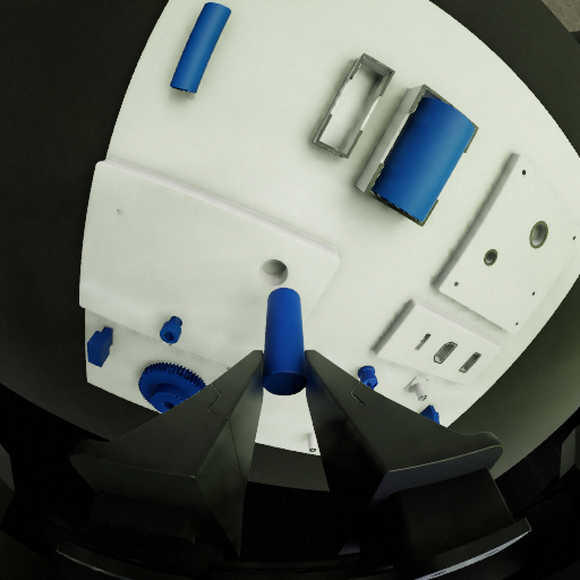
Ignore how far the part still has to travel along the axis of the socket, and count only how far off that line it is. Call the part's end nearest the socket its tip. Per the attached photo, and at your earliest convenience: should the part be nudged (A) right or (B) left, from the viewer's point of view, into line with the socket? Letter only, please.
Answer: B

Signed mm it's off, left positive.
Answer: -6.2 mm

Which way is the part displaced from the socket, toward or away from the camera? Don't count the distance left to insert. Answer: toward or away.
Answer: away

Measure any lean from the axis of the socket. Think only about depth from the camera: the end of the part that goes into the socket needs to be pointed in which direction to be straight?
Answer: Away from the camera

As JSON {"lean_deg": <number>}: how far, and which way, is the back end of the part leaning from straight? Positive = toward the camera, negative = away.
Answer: {"lean_deg": -6}
